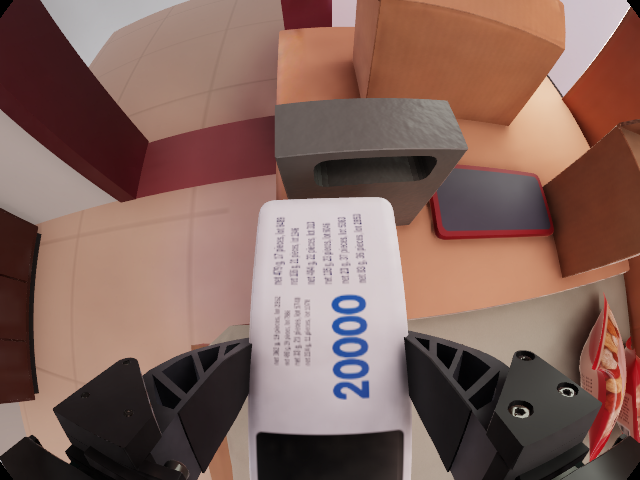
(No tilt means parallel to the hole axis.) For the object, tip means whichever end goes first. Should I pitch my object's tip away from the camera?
No.
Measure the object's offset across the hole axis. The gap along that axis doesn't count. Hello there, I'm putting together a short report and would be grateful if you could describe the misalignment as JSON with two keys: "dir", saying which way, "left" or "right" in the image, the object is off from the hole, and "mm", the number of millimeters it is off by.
{"dir": "left", "mm": 30.0}
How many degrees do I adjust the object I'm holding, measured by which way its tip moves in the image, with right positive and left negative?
-2.8°
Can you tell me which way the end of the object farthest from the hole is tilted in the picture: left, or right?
Left
